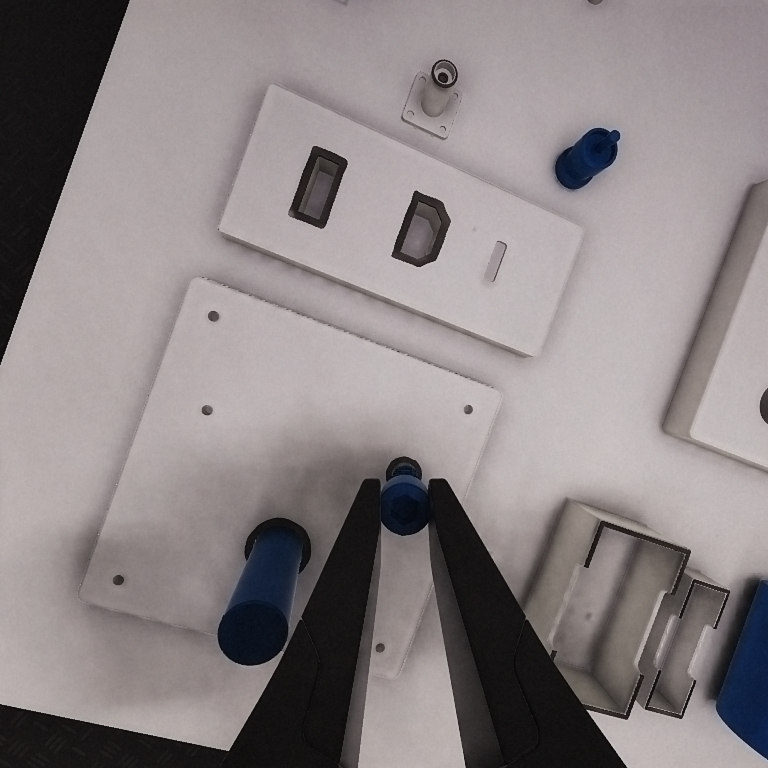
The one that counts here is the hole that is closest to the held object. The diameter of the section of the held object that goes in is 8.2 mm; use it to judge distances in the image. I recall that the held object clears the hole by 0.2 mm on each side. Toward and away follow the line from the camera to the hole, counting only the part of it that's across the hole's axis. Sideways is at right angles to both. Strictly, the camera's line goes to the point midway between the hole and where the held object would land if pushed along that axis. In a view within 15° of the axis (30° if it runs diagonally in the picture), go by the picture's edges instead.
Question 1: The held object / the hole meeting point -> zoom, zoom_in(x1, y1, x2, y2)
zoom_in(340, 420, 450, 530)
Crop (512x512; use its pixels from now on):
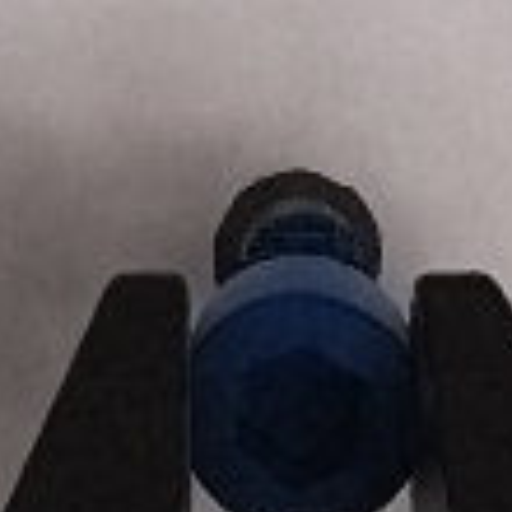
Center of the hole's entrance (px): (298, 255)
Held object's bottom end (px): (304, 271)
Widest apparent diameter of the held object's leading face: 125 px
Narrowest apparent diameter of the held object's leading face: 120 px
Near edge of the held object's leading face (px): (272, 217)
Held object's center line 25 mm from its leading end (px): (301, 397)
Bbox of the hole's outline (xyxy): [239, 198, 355, 312]
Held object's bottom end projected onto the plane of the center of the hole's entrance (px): (272, 218)
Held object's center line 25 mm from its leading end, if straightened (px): (391, 414)

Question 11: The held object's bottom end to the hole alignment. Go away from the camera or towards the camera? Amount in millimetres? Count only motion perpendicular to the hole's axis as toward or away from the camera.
Away, 3 mm

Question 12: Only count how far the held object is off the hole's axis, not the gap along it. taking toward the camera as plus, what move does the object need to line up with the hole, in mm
-3 mm

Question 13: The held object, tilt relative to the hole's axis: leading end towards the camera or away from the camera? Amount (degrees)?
Away, 8°

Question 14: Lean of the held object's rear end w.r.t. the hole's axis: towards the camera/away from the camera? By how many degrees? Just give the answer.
Towards, 8°

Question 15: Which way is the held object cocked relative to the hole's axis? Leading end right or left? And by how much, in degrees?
Right, 8°
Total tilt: 11°
